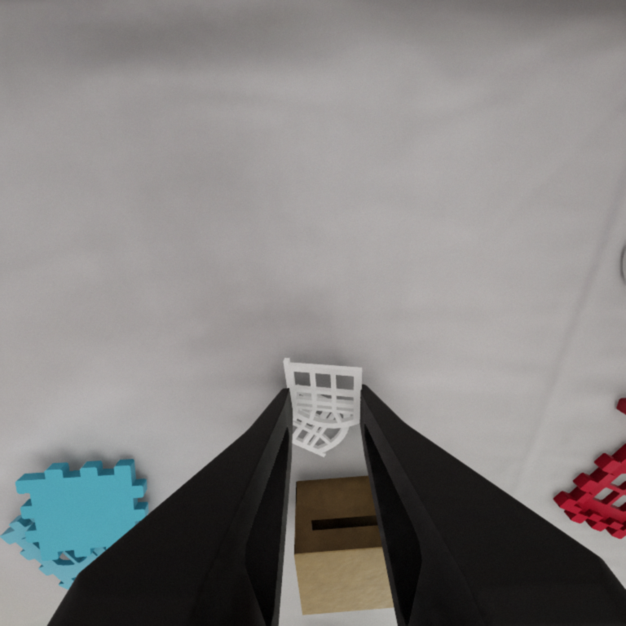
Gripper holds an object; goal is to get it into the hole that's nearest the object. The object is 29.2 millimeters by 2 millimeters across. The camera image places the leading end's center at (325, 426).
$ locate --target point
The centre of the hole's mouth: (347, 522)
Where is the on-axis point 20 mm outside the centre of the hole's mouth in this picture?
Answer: (346, 489)
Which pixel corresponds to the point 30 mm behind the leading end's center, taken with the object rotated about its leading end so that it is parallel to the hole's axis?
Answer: (322, 365)
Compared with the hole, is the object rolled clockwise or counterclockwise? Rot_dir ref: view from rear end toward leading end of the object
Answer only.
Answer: clockwise
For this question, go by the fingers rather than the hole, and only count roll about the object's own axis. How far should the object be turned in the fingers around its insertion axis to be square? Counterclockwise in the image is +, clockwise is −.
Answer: 11°
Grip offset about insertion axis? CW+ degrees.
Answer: +11°
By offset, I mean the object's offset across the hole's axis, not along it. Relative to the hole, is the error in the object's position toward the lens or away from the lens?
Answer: Away from the lens
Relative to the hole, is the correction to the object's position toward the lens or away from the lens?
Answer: Toward the lens
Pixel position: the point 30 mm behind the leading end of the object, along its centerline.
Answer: (322, 371)
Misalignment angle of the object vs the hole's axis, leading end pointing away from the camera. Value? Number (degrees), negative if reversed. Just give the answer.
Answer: +8
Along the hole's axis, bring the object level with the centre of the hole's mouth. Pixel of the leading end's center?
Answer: (330, 492)
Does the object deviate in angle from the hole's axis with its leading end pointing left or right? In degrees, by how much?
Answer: 0 deg
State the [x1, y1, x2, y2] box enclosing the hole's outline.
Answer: [311, 514, 384, 530]
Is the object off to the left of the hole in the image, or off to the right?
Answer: It's off to the left.
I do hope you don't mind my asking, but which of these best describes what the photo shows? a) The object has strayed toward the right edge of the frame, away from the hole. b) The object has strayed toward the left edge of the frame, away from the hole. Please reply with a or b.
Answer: b
